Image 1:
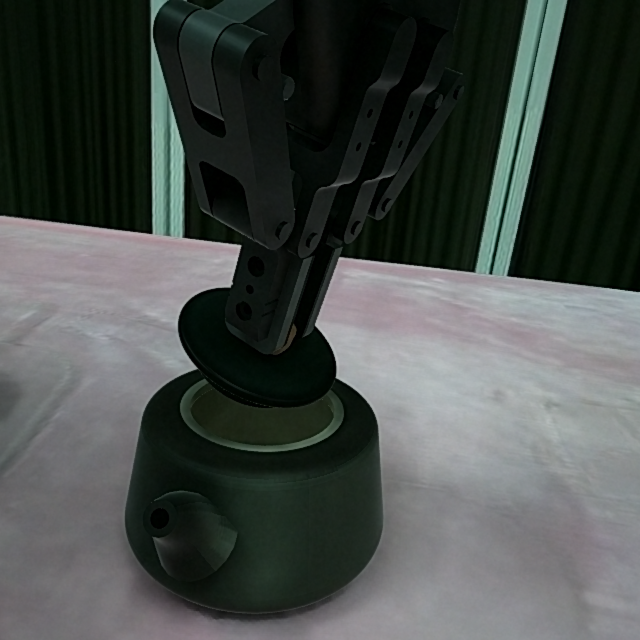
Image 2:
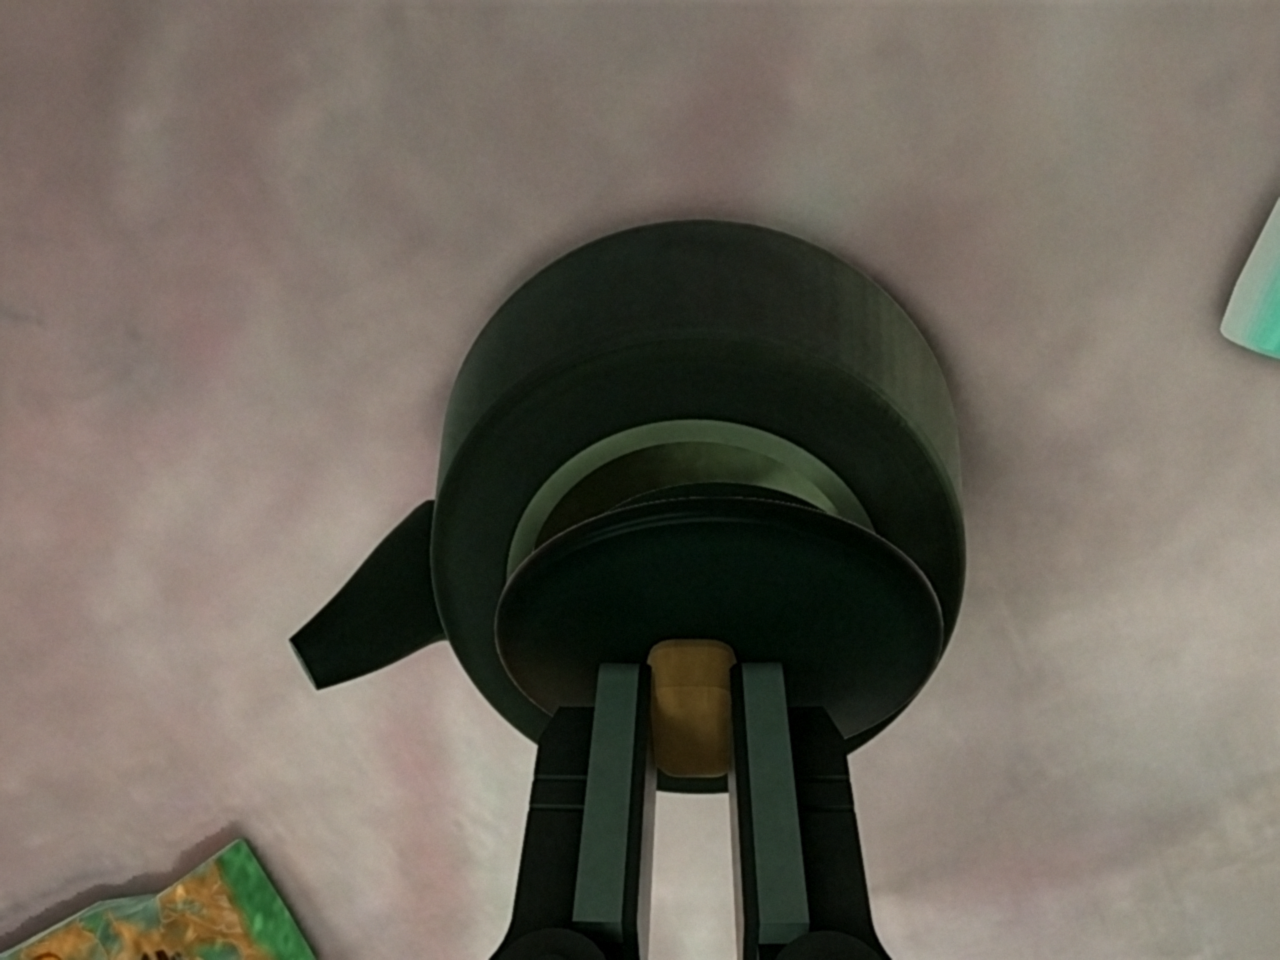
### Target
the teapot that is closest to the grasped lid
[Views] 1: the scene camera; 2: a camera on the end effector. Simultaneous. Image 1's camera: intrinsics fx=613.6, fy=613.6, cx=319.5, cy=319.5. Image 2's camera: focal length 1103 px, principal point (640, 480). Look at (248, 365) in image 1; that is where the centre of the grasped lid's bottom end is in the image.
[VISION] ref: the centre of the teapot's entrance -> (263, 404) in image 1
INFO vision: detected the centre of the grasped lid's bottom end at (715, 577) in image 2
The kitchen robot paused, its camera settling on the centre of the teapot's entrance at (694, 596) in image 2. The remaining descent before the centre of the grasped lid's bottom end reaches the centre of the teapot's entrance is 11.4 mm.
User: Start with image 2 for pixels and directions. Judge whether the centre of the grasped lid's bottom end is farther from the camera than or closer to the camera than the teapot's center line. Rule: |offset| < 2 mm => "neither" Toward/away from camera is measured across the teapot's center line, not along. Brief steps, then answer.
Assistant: Image 2: leading end at (715, 577), teapot at (694, 596)
Image 1: leading end at (248, 365), teapot at (263, 404)
Let g be the gap along the axis, d the offset away from image 2's camera, and s the offset to the right in image 2
s ≈ 3.2 mm
In image 2 it looks -2.8 mm out along the axis: 0.51 g + 0.86 d - 0.02 s = -2.8
In image 1 it looks 14.0 mm out along the axis: 0.87 g - 0.29 d + 0.4 s = 14.0
Solving: g = 11.3 mm, d = -9.9 mm
Final answer: closer
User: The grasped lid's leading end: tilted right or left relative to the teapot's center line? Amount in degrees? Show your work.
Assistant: Leading end at (715, 577)
20 mm back along its center line: (716, 698)
If it were straight, that would be at (716, 654)
The difference has a component of 0.4 px right
At about 7.72 px/mm, that's 0.4 / 7.72 = 0.1 mm
Its rear end leans asin(0.1 / 20) = 0° that way
Final answer: 0°
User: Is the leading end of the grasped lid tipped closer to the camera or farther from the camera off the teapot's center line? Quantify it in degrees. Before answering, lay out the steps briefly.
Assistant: Leading end at (715, 577)
20 mm back along its center line: (716, 698)
If it were straight, that would be at (716, 654)
The difference has a component of 51.5 px farther from the camera
At about 6.42 px/mm, that's 51.5 / 6.42 = 8.0 mm
Its rear end leans asin(8.0 / 20) = 24° that way, so its leading end points closer to the camera
Final answer: 24° closer
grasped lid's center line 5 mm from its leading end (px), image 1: (253, 356)
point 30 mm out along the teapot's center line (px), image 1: (267, 329)
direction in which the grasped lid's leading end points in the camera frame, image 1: [-0.42, 0.74, 0.52]
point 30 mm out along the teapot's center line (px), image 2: (691, 712)
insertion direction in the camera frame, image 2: [0.06, -0.42, 0.91]
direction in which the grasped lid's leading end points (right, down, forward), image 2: [0.04, -0.75, 0.66]
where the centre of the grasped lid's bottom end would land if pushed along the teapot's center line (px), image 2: (715, 540)
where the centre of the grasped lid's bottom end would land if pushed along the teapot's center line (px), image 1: (247, 392)
